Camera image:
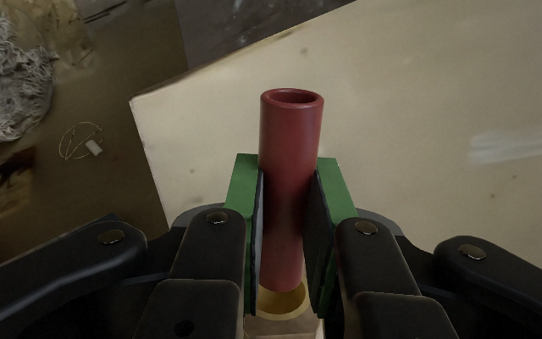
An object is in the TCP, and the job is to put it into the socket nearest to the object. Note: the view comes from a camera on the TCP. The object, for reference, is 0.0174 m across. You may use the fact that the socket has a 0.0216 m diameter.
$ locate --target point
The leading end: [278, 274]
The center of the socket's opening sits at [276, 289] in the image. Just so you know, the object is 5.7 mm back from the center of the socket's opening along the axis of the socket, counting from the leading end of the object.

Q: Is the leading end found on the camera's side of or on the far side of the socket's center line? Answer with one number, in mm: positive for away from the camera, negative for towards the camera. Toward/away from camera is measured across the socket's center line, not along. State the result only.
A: 1.8

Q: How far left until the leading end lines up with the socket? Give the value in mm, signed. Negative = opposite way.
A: 0.4

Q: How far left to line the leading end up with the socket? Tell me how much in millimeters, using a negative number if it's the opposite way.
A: 0.4
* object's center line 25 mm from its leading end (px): [282, 218]
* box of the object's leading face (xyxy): [254, 257, 302, 293]
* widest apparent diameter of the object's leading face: 48 px
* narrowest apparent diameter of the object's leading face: 36 px
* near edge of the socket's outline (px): [274, 314]
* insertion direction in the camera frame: [-0.05, 0.89, 0.46]
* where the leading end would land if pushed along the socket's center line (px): [277, 285]
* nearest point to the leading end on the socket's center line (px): [277, 278]
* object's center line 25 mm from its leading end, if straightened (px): [282, 217]
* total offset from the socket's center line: 1.9 mm
